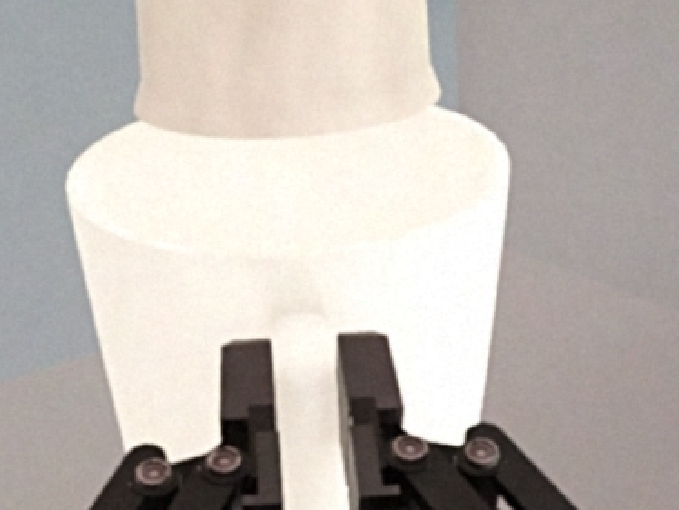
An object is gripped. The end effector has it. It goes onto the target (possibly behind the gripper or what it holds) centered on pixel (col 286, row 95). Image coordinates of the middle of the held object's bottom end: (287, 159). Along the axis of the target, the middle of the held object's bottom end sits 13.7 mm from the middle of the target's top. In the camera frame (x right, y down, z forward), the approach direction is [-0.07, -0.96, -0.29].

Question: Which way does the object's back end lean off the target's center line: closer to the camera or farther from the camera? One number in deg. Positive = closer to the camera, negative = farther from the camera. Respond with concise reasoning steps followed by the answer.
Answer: Leading end at (287, 159)
50 mm back along its center line: (297, 366)
If it were straight, that would be at (299, 374)
The difference has a component of 6.9 px farther from the camera
At about 2.1 px/mm, that's 6.9 / 2.1 = 3.3 mm
Its back end leans asin(3.3 / 50) = 4° that way, so its leading end points closer to the camera
So: -4

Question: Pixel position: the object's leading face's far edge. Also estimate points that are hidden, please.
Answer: (283, 93)

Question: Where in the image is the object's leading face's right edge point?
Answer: (504, 147)

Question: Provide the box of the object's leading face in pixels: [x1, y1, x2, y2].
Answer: [66, 92, 507, 257]

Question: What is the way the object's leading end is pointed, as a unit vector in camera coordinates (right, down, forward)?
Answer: [-0.07, -0.93, -0.35]

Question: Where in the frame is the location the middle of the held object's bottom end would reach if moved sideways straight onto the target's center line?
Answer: (290, 160)

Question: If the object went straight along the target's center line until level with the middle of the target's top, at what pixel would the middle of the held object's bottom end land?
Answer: (283, 95)

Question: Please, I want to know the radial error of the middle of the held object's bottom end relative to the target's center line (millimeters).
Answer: 0.9 mm
